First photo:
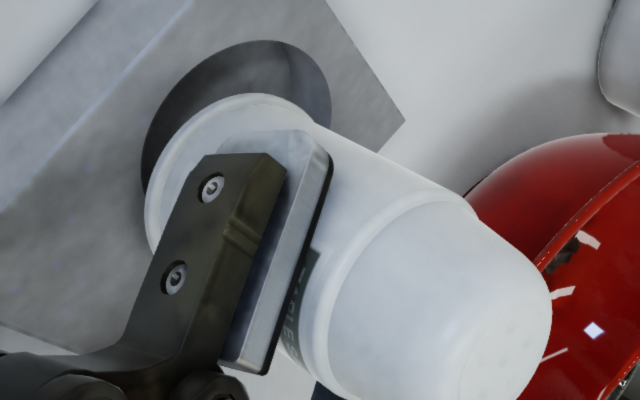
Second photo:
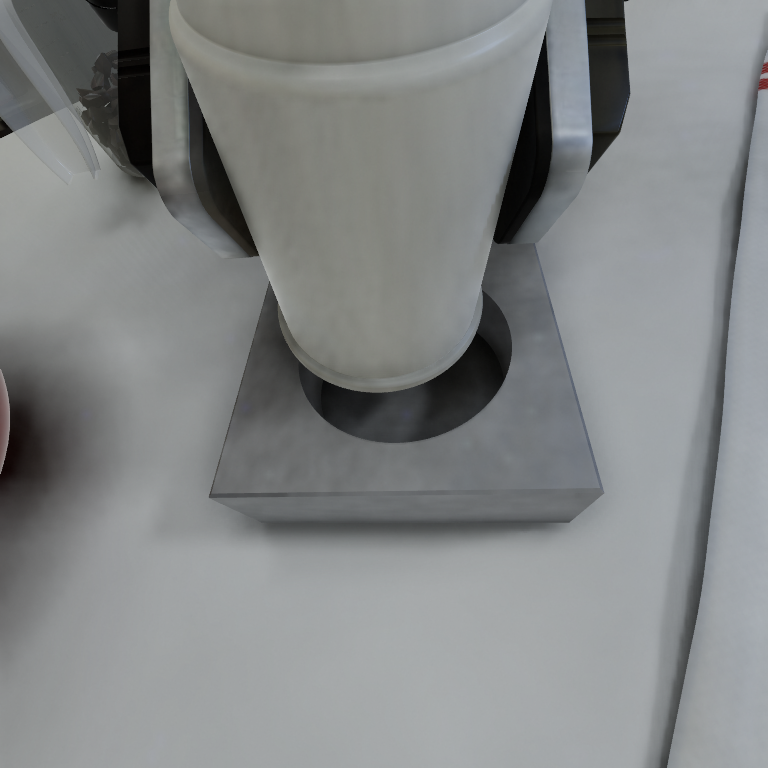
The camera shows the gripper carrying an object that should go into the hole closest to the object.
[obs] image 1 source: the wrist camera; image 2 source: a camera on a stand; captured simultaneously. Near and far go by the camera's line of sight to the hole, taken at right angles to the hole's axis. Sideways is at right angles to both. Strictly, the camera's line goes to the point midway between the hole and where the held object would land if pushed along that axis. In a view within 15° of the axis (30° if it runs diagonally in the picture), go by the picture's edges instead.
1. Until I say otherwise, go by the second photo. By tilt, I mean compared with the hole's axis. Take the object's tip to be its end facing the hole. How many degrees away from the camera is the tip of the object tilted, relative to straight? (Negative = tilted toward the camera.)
8.7°
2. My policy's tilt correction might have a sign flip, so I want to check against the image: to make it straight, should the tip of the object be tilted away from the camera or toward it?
The tip should be tilted toward the camera.
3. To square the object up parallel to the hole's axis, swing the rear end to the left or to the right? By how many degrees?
5.7 deg left
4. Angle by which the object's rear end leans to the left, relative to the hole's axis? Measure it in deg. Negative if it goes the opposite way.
-5.7
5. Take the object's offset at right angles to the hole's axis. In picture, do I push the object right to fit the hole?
Yes
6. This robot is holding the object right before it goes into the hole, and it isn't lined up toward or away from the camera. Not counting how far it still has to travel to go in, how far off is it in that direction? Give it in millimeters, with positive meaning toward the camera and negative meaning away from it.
-9.1 mm
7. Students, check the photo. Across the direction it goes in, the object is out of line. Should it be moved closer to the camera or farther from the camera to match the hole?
Closer
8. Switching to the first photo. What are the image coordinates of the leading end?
(240, 195)
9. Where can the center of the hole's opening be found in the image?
(243, 146)
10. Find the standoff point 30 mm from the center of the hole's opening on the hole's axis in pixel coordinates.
(326, 217)
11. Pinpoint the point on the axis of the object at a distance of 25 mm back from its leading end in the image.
(310, 239)
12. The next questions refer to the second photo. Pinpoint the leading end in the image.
(379, 301)
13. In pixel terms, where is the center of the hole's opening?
(400, 343)
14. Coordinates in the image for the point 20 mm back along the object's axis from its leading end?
(373, 232)
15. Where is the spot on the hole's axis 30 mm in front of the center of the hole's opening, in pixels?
(374, 226)
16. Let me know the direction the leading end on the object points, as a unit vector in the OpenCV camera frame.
[0.05, 0.41, 0.91]
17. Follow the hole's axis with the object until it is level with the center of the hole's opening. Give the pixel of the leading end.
(383, 317)
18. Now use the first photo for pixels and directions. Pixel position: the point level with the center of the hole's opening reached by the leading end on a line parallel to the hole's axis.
(228, 183)
